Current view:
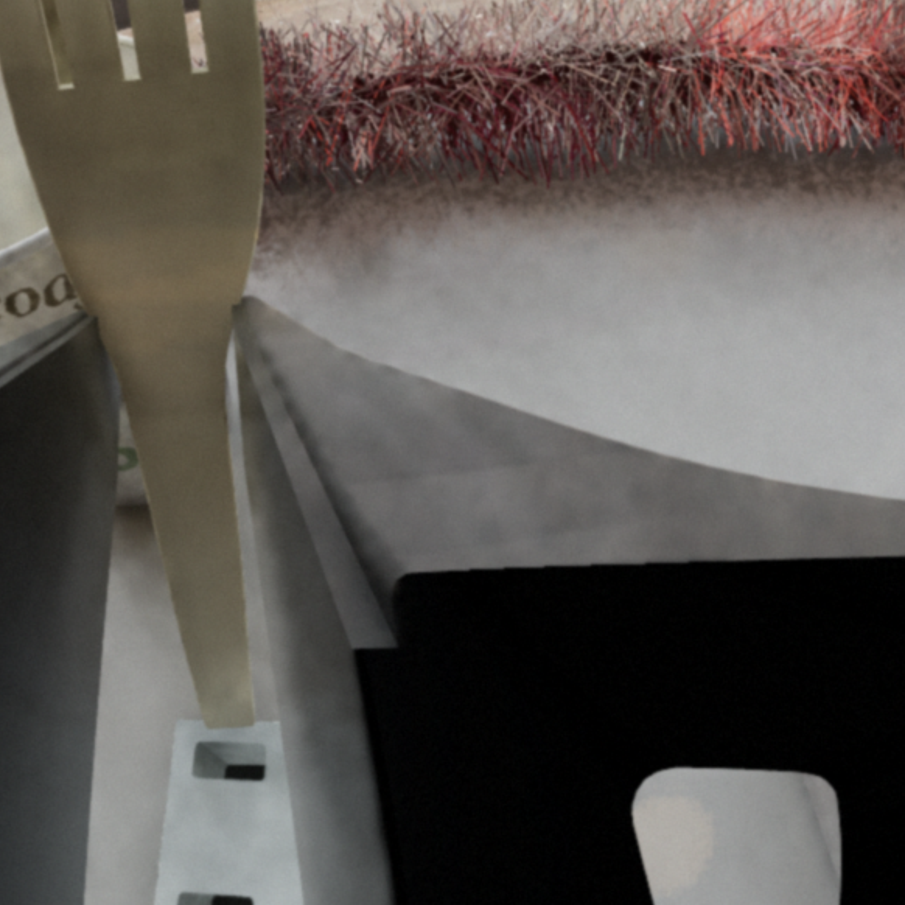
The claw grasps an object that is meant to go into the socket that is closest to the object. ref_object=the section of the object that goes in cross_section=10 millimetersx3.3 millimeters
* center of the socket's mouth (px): (229, 760)
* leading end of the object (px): (230, 720)
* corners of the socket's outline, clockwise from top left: (195, 740), (267, 742), (264, 780), (191, 777)
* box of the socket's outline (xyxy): [191, 740, 267, 780]
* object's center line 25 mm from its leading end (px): (219, 662)
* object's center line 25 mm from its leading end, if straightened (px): (196, 686)
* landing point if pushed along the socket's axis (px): (238, 729)

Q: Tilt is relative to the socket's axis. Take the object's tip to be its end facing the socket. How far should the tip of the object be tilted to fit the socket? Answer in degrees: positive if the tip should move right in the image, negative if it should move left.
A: +9°

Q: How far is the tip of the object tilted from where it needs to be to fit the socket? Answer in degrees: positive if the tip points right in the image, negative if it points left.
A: -9°

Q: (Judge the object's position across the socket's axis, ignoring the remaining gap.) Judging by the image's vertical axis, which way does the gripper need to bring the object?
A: Down

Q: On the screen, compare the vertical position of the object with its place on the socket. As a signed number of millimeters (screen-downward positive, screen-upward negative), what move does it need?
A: +6.4 mm

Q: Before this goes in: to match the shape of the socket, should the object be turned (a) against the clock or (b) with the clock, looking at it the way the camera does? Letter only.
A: b

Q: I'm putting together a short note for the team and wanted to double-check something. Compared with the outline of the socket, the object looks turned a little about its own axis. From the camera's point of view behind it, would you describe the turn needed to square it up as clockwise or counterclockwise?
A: Clockwise

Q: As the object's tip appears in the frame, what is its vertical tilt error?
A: Tip tilted down
